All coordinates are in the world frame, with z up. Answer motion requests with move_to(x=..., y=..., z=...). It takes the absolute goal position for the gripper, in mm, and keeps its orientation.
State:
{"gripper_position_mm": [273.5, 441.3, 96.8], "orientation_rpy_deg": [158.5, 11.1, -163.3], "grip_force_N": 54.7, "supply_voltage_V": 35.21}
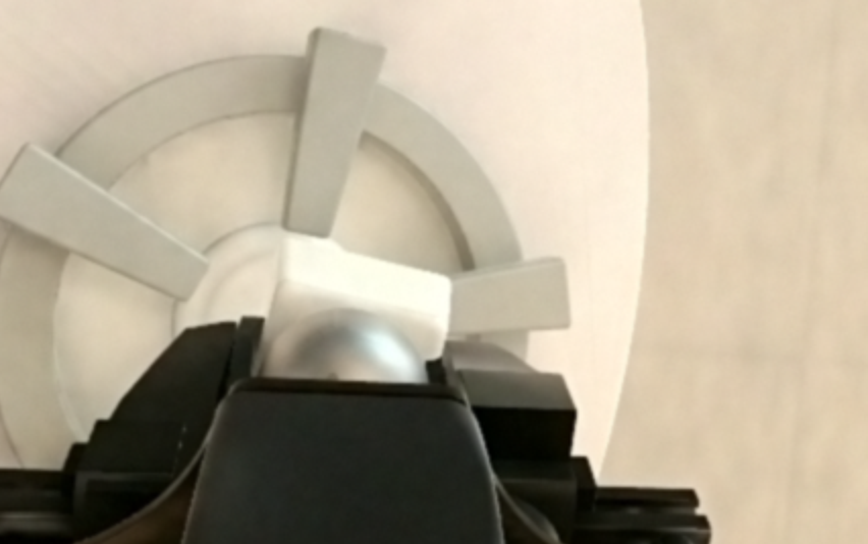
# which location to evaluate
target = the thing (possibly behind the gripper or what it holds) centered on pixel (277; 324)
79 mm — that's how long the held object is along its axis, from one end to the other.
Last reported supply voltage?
35.21 V
